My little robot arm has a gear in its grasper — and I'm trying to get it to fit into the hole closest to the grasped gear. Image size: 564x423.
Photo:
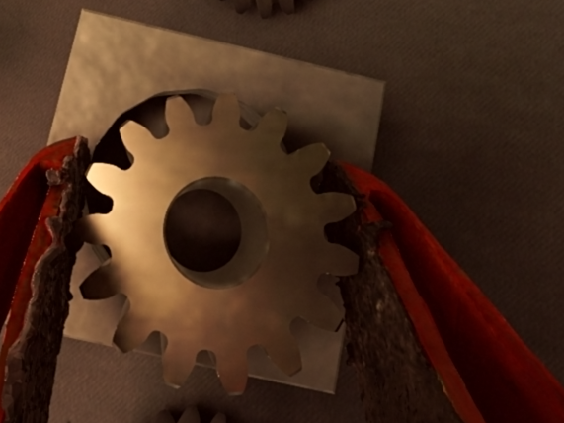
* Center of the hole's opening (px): (192, 197)
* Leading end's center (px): (201, 229)
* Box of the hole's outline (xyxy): [83, 89, 298, 312]
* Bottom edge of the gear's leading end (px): (204, 354)
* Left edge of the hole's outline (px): (81, 198)
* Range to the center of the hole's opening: 11.2 cm
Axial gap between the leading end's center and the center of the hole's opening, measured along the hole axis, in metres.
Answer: Can't tell exactly when looking along the axis: roughly 0.0000 to 0.0070 m. A look from the side would help.
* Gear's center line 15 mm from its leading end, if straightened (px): (216, 246)
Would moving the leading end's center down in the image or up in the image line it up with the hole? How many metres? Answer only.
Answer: 0.0054 m up
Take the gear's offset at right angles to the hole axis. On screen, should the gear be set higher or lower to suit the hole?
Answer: higher
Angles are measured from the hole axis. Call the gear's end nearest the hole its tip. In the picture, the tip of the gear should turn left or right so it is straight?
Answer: left
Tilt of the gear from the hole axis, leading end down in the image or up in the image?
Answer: Down
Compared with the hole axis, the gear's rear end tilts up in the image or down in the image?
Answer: Up
